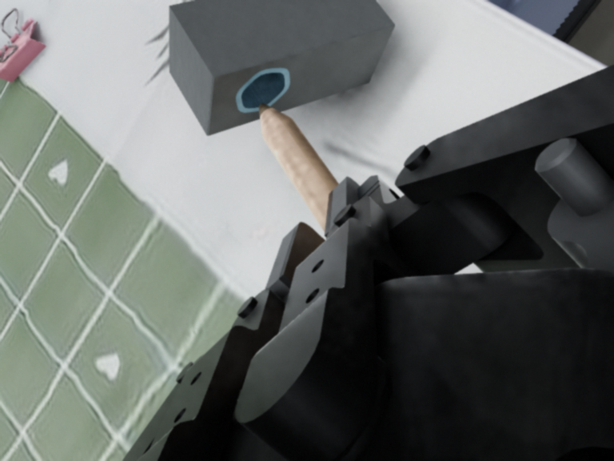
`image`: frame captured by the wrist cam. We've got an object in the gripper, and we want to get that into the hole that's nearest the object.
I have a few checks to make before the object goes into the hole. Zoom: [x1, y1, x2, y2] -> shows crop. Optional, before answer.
[180, 50, 360, 230]
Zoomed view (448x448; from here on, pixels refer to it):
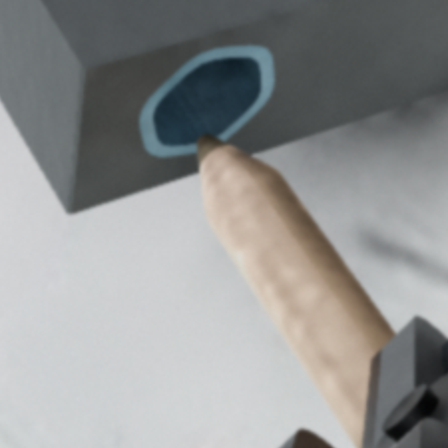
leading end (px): (204, 141)
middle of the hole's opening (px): (208, 102)
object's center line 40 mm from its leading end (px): (341, 340)
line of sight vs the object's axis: 46.3 degrees
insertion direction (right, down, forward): [-0.50, -0.81, 0.30]
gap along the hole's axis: 3 mm
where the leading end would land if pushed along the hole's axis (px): (193, 124)
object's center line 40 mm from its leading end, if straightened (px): (353, 371)
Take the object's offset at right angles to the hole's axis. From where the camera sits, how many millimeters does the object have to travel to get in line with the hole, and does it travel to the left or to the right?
3 mm, to the right
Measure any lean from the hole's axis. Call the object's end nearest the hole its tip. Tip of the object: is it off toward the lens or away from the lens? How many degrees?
Away from the lens, 12.9°
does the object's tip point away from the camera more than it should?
yes
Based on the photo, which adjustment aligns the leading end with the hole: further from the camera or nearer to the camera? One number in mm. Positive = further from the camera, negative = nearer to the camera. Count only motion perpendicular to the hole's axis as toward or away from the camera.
-3
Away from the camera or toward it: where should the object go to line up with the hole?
Toward it
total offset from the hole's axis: 4 mm
